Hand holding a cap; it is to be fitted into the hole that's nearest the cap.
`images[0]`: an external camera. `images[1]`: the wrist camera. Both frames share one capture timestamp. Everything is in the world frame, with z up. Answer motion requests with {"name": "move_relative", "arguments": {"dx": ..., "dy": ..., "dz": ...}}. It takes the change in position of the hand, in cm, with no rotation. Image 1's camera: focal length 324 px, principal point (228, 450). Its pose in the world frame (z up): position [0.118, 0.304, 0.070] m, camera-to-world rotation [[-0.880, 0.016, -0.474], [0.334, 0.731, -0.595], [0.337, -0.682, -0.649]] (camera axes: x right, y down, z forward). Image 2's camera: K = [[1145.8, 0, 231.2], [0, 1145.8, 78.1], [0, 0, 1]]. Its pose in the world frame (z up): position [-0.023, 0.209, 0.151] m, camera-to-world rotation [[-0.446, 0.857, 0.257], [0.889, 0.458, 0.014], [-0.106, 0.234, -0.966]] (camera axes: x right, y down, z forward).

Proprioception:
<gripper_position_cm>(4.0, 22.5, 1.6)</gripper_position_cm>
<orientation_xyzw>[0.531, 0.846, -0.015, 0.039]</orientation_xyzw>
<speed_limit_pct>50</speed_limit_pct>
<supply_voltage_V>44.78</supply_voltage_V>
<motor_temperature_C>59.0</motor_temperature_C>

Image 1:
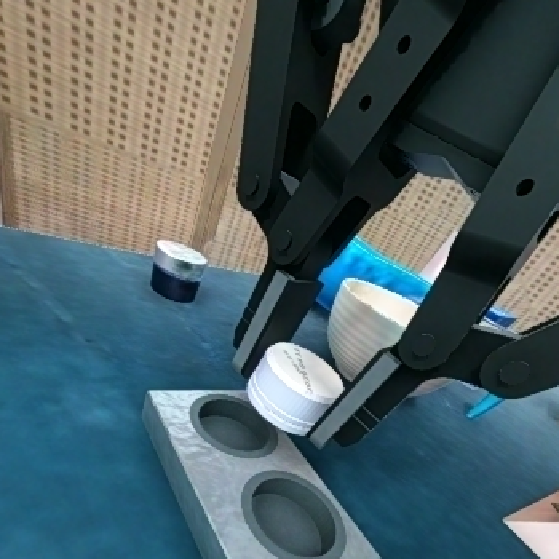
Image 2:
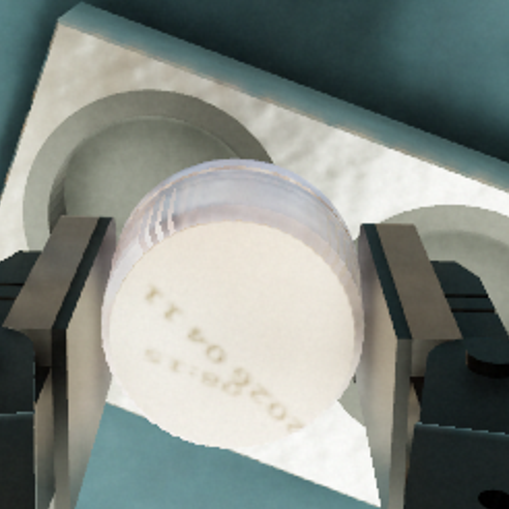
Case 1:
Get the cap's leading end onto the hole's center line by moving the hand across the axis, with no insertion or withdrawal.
{"name": "move_relative", "arguments": {"dx": 0.8, "dy": -1.3, "dz": 0.0}}
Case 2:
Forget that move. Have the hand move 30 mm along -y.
{"name": "move_relative", "arguments": {"dx": 0.0, "dy": -3.0, "dz": 0.0}}
